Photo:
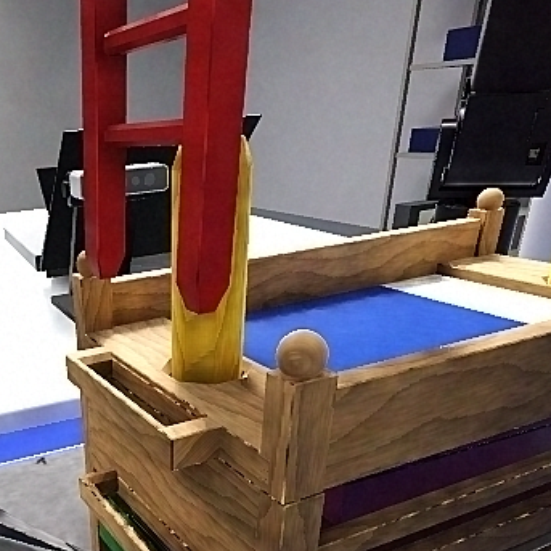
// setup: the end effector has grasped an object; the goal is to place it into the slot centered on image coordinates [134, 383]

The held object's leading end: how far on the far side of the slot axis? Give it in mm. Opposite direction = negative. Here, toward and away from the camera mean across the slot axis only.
-18.2
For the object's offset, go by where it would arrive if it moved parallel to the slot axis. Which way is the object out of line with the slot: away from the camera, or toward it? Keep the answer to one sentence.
It is out of line toward the camera.
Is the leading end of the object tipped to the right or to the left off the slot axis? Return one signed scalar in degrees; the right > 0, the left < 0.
-3
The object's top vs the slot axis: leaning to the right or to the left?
right
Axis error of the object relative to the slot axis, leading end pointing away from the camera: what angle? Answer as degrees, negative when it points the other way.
-3
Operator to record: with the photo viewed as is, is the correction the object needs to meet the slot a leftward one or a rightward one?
Leftward
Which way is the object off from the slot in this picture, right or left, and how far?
Right, 3.3 mm
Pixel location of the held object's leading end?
[146, 292]
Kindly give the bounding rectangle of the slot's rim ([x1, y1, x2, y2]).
[82, 353, 197, 423]
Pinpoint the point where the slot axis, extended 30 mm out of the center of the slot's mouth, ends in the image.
[131, 261]
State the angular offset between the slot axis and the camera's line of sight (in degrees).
68
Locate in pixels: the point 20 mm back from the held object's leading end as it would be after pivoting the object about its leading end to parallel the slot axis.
[144, 187]
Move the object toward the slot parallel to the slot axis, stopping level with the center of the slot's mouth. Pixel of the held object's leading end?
[149, 413]
